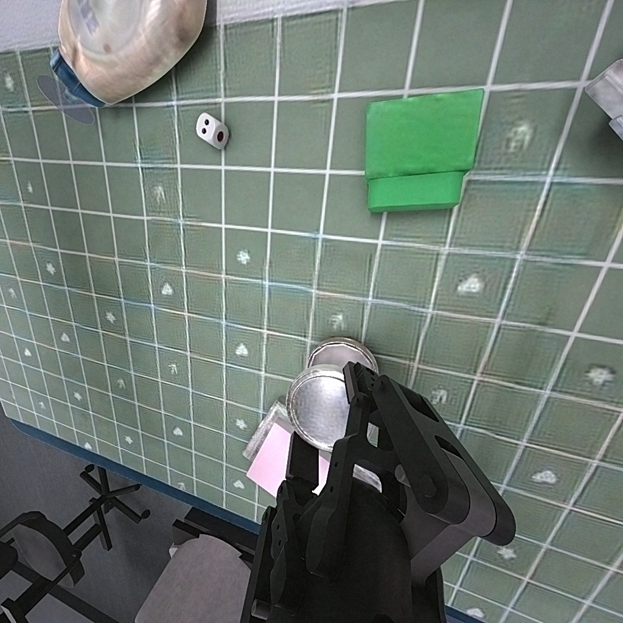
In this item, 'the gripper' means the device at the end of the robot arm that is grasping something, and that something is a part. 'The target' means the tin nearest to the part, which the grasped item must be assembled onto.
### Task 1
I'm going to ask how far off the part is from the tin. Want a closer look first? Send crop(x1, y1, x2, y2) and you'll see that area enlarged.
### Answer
crop(260, 310, 420, 470)
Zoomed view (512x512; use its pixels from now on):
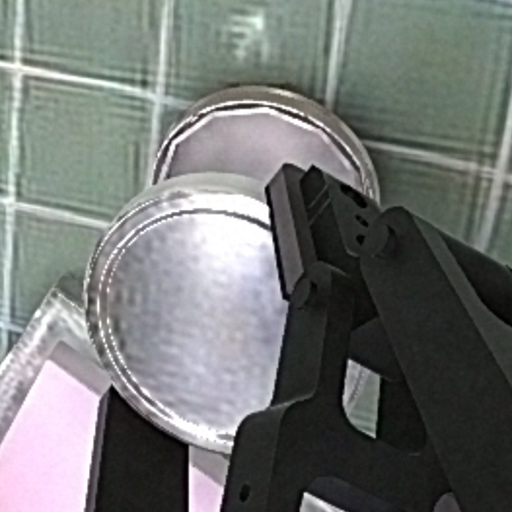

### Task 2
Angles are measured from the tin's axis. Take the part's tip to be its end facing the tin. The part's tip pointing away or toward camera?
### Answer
away
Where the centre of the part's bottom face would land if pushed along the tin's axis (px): (255, 218)
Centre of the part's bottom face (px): (226, 305)

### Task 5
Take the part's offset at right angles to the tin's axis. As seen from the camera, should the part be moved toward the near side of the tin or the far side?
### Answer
near

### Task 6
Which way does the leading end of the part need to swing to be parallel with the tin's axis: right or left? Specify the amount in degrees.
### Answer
1° left
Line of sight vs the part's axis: 34°
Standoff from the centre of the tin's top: 39.5 mm
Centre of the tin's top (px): (257, 206)
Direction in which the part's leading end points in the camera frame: [0.29, -0.18, 0.94]
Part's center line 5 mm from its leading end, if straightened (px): (222, 319)
